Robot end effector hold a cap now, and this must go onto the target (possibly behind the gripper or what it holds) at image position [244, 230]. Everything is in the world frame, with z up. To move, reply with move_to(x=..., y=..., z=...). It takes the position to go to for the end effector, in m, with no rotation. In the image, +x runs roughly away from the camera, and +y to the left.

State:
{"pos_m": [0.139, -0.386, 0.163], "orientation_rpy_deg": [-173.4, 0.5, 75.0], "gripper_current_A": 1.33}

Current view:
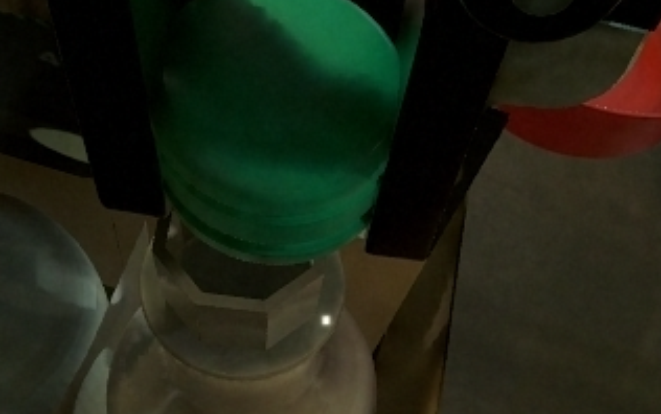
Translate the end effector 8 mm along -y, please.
move_to(x=0.139, y=-0.394, z=0.163)
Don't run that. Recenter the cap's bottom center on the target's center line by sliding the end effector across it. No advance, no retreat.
move_to(x=0.133, y=-0.382, z=0.163)
